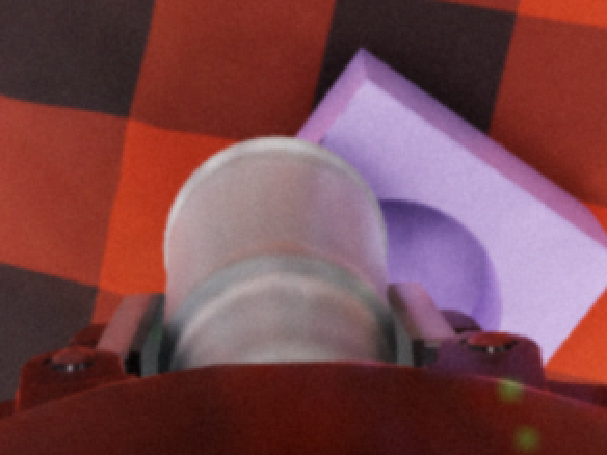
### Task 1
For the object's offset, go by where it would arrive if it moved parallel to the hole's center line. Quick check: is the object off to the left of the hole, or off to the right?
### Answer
It's off to the left.
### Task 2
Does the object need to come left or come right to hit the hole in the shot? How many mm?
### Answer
Right, 23 mm
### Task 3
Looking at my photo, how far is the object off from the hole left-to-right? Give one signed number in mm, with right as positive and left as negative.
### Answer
-23 mm
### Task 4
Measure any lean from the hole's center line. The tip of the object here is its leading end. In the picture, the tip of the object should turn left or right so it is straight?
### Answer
right
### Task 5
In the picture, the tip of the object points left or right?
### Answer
left
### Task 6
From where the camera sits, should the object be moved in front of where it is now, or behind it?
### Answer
behind
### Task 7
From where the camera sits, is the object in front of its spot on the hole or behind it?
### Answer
in front
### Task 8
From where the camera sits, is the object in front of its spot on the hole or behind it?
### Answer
in front
